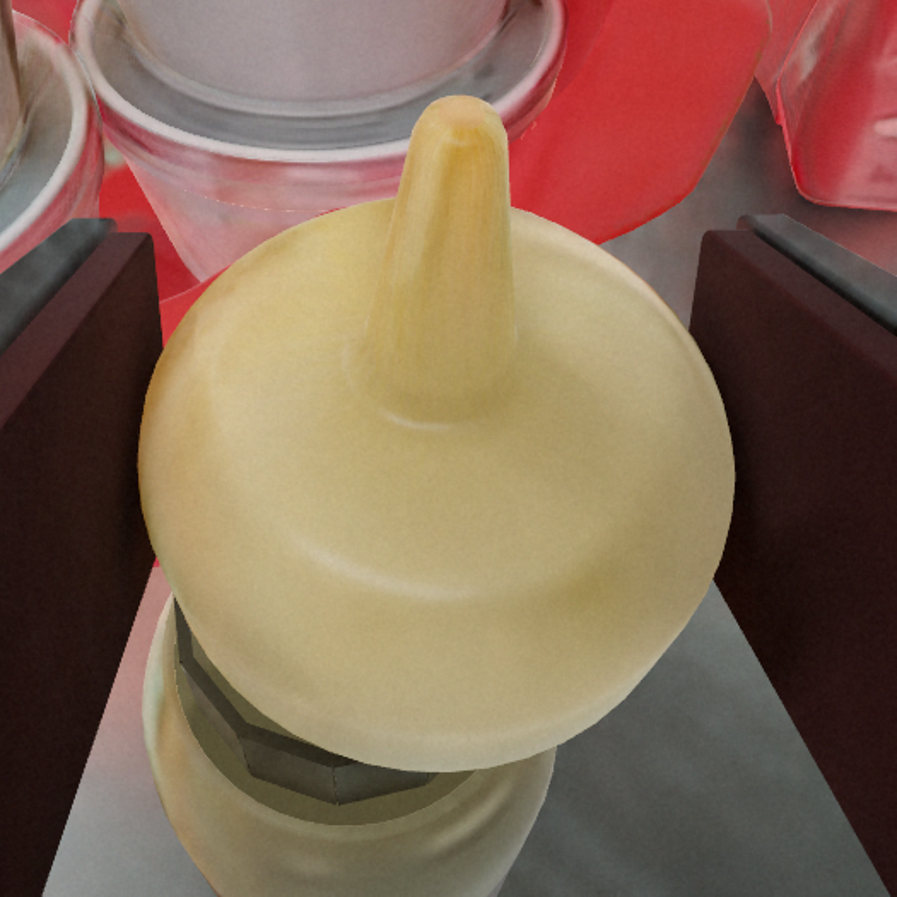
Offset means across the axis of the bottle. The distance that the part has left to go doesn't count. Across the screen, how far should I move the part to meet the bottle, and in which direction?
7.4 mm to the left
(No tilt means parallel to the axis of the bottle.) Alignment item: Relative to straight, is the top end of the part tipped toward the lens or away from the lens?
The top end is tipped 5° toward the lens.
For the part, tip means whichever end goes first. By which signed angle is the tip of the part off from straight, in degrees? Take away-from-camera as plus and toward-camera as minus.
+5°
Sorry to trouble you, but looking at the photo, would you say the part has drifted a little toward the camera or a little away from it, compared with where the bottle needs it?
toward
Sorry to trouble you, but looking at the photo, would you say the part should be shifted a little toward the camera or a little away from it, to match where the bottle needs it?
away
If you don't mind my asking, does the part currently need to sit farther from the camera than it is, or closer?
farther
